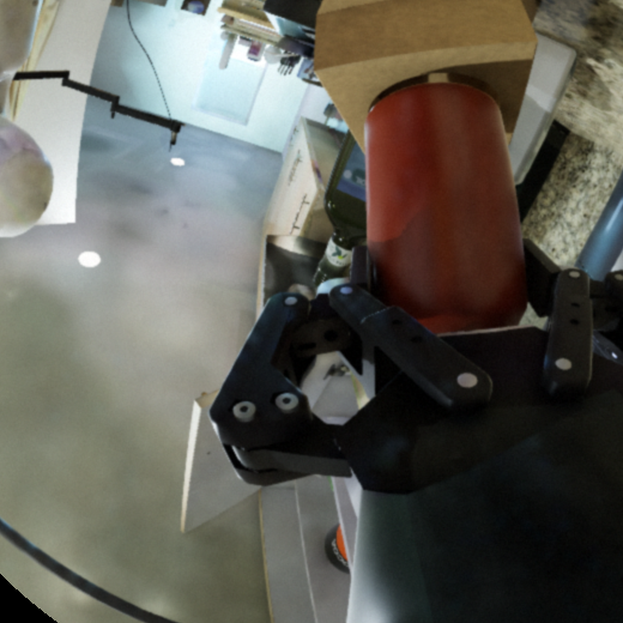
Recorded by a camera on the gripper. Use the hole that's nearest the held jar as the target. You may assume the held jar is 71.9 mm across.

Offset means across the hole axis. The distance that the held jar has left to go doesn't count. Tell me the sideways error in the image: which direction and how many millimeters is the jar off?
Left, 1.6 mm
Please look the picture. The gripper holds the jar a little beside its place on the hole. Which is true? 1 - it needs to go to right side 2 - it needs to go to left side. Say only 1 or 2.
1
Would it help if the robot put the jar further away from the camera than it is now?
Yes
